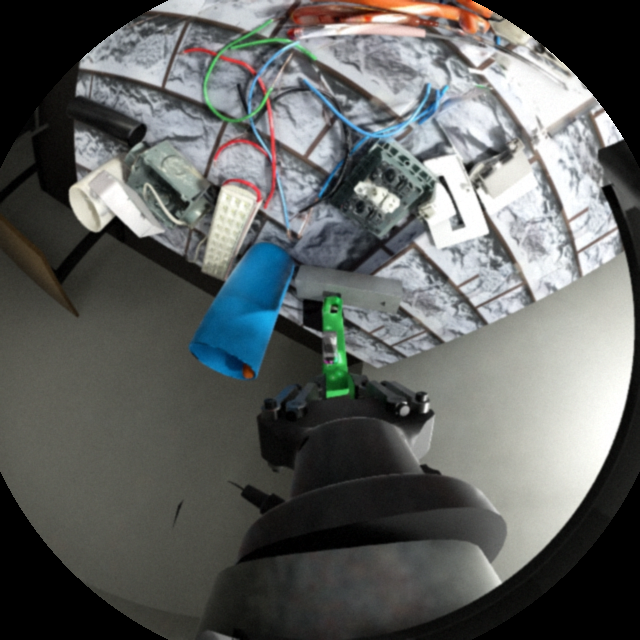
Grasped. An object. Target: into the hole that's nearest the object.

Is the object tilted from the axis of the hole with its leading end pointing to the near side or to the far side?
Far side
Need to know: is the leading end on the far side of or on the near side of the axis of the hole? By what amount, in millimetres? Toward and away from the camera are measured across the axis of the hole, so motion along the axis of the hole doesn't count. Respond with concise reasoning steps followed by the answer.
Leading end at [332, 299], hole at [331, 294]
Gap along the axis ≈ 4.5 mm
Pushed straight in, it lands at [333, 296]
Its miss has a component of 1.2 px to the far side
Scale that way ≈ 0.48 px/mm
Offset = 1.2 / 0.48 = 2.5 mm
So: Far side, 2.5 mm
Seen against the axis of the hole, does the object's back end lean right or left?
Right
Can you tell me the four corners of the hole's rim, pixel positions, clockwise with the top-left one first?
[321, 290], [341, 293], [340, 299], [321, 296]
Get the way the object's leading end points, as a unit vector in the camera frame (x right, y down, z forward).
[0.03, -0.64, 0.77]
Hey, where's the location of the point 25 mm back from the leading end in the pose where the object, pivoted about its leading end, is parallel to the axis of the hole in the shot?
[328, 313]
